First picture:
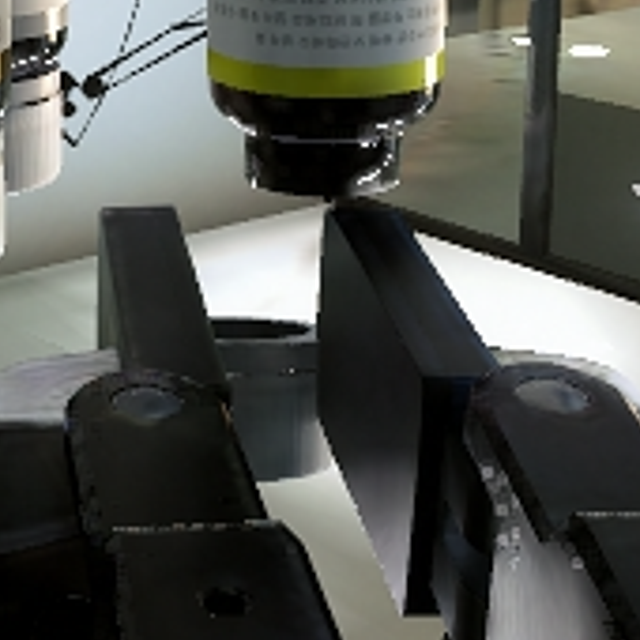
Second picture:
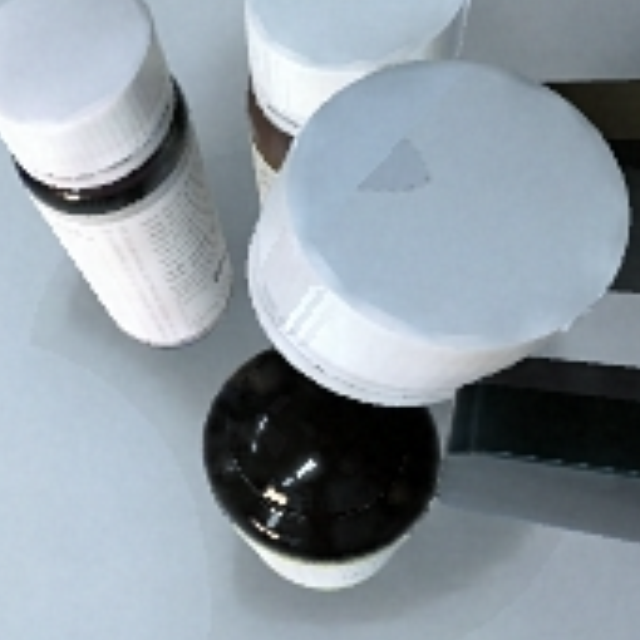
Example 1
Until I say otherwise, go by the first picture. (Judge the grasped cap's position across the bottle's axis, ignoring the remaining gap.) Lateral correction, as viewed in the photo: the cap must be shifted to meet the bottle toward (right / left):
Right
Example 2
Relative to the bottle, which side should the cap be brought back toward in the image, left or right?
Right
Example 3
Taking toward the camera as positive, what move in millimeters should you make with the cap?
-5.7 mm
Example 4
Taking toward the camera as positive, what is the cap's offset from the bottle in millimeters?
5.7 mm
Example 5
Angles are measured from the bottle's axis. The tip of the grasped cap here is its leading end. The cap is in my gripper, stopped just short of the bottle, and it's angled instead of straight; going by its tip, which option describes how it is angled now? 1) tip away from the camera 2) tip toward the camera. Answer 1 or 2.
1
